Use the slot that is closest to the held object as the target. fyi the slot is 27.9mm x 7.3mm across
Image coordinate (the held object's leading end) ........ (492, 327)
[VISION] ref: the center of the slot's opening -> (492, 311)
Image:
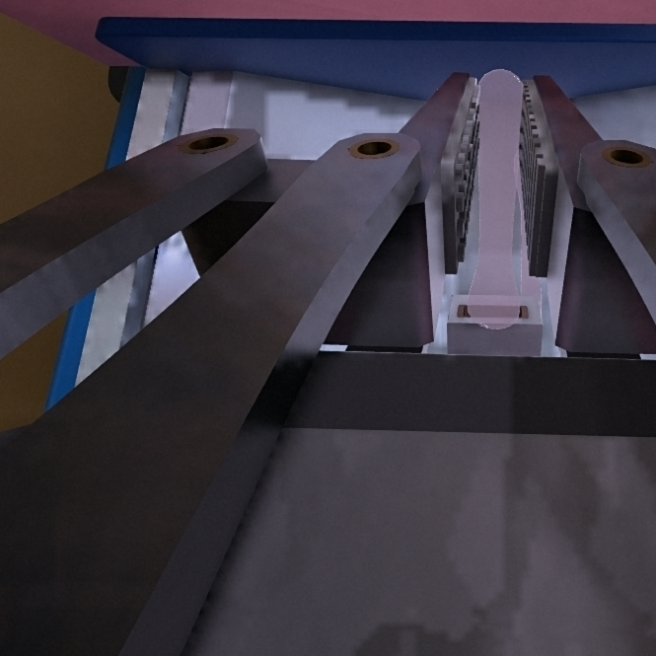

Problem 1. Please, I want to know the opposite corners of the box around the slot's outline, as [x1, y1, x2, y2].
[463, 305, 522, 317]
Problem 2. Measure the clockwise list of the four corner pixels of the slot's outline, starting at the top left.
(464, 305), (521, 306), (522, 317), (463, 316)
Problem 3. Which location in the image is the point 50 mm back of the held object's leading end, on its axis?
(495, 253)
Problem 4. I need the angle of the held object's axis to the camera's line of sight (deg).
30°
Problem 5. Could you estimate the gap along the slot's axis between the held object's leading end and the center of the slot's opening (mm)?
1.4 mm
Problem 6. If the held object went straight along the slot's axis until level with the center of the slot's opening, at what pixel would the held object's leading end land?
(492, 330)
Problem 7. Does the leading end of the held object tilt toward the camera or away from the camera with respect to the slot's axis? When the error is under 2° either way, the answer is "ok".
Away
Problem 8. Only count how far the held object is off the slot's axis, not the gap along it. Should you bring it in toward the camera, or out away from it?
Out away from it
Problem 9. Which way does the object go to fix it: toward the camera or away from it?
Away from the camera, 12.4 mm.
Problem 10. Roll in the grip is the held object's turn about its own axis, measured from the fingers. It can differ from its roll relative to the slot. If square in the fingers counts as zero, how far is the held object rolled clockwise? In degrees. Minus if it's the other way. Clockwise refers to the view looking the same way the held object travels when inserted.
5
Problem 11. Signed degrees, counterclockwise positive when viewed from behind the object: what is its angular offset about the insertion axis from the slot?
-6
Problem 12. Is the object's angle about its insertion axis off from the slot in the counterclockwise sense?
No.
